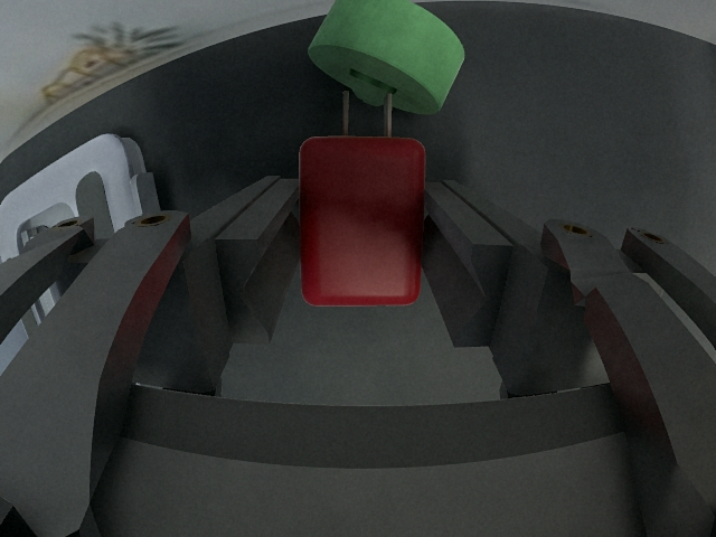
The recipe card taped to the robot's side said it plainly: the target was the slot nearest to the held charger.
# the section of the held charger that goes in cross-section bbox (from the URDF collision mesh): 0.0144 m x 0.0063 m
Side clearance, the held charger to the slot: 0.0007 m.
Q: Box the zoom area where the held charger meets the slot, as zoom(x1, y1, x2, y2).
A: zoom(200, 40, 450, 290)
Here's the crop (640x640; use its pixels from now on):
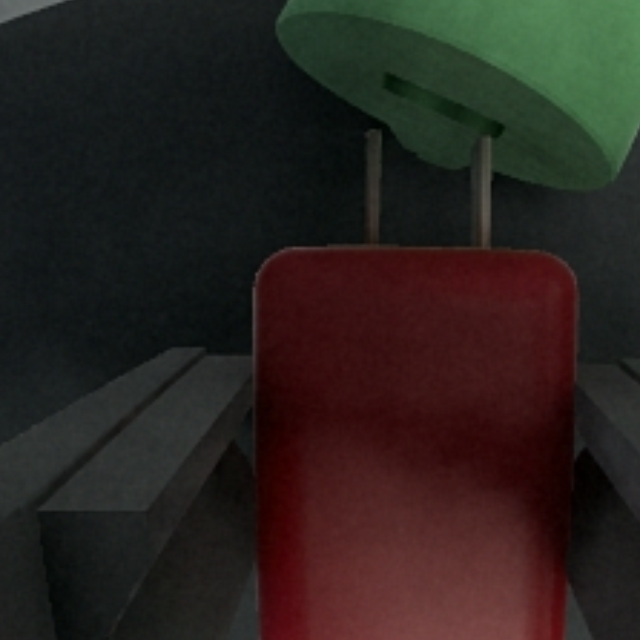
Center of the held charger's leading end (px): (427, 135)
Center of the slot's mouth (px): (442, 106)
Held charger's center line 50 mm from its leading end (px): (423, 553)
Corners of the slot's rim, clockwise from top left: (383, 70), (506, 126), (498, 140), (382, 88)
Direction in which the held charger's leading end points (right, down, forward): [0.01, -0.97, -0.26]
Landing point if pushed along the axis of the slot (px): (444, 101)
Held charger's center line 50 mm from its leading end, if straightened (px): (250, 516)

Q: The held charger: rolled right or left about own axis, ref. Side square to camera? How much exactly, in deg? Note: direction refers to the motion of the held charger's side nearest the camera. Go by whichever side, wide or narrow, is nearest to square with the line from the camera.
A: Right, 5°

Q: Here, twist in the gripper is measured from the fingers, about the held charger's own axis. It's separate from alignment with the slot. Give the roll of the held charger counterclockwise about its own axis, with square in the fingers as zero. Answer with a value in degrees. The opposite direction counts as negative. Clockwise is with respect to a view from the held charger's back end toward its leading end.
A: -3

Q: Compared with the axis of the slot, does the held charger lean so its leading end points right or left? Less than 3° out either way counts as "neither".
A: Left
